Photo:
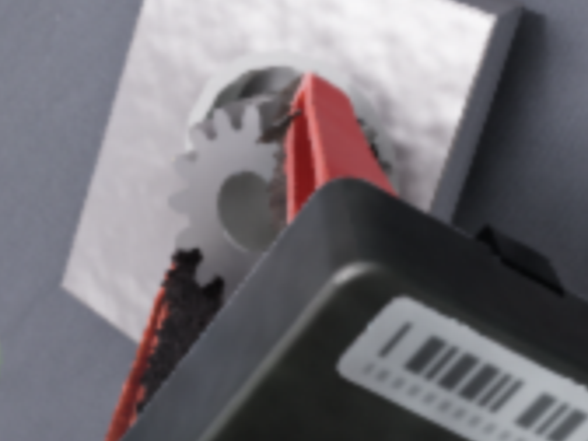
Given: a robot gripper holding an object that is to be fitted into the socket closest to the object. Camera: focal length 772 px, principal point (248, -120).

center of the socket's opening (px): (284, 169)
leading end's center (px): (310, 181)
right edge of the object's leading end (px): (398, 199)
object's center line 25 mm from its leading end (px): (249, 211)
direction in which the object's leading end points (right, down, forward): [0.55, 0.08, 0.83]
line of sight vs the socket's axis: 30°
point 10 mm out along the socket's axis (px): (264, 181)
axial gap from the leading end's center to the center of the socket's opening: 3 mm
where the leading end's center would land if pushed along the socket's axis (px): (315, 177)
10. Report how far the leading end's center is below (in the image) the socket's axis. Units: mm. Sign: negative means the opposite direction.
1
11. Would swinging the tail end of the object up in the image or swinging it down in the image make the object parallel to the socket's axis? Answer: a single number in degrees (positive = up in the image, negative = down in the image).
-2
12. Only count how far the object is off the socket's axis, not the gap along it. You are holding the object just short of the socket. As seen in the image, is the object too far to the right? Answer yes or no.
Yes
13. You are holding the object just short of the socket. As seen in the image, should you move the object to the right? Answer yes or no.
No
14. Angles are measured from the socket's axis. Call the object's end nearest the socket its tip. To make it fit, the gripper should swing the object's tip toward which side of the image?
Left
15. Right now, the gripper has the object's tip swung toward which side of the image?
Right
